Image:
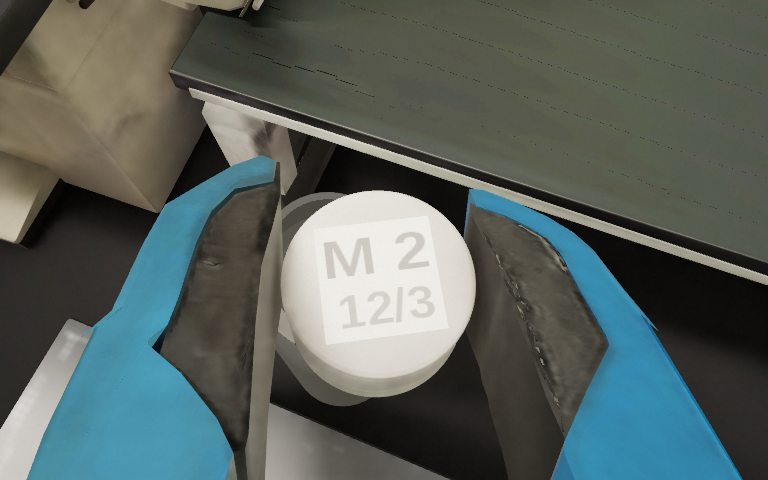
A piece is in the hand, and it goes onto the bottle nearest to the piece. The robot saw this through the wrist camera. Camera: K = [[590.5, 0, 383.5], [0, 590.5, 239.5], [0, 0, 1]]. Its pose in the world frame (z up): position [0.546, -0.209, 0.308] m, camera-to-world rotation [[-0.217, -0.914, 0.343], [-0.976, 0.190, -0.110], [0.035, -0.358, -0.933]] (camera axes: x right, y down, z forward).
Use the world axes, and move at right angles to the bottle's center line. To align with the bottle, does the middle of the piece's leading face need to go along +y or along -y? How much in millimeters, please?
+y, 9 mm
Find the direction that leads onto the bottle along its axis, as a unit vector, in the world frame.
[0.00, 0.00, -1.00]
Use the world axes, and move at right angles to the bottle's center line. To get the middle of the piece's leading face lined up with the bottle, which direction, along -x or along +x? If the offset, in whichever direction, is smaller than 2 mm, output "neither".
+x
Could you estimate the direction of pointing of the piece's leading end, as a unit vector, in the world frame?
[0.01, 0.00, -1.00]
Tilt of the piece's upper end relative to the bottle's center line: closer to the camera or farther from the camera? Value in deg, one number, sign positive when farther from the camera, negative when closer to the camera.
-1
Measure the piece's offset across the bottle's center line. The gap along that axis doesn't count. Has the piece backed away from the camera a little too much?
No
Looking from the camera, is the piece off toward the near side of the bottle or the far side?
Near side
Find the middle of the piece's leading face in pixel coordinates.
(375, 309)
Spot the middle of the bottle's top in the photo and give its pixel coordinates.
(326, 251)
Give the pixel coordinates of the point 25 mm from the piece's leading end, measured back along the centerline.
(378, 280)
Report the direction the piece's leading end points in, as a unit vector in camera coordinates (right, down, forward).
[-0.04, 0.35, 0.94]
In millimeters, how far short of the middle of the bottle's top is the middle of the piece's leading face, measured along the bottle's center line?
9 mm
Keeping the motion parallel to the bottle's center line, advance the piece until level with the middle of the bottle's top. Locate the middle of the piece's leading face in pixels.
(374, 318)
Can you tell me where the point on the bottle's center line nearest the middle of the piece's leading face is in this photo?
(324, 238)
